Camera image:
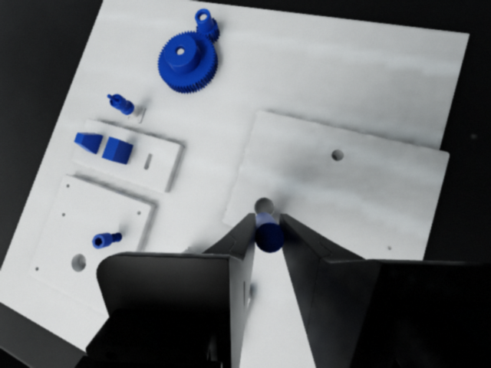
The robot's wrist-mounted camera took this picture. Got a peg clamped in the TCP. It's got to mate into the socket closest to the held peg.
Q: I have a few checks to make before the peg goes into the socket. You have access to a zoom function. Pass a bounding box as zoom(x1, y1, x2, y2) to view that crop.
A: zoom(200, 180, 300, 280)
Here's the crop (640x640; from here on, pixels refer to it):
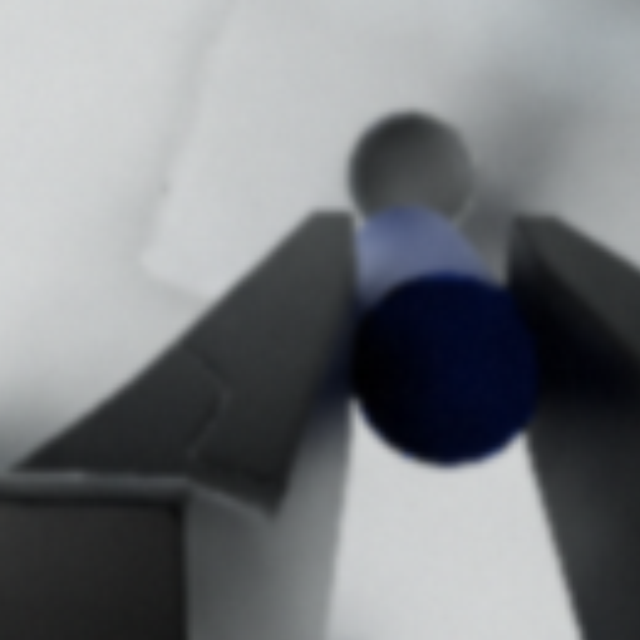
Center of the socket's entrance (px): [412, 175]
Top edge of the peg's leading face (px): [408, 205]
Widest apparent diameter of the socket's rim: 131 px
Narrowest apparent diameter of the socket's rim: 128 px
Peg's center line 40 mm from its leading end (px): [436, 344]
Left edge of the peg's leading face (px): [345, 268]
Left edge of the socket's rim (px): [348, 175]
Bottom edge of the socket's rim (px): [413, 241]
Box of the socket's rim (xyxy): [348, 111, 478, 241]
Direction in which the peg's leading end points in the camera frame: [0.04, 0.05, 1.00]

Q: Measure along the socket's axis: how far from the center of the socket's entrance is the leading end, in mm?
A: Unclear when looking along the axis: about 0 to 15 mm. A side view would settle it.
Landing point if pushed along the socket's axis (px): [409, 266]

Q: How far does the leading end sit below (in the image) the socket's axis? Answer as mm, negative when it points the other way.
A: 11.7

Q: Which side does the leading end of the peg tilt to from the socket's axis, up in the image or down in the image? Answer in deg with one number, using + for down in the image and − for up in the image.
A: -3

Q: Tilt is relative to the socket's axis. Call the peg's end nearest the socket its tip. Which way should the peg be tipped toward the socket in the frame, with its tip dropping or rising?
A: dropping

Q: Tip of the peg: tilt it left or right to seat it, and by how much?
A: Right by 6°

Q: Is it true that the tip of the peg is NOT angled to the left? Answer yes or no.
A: no
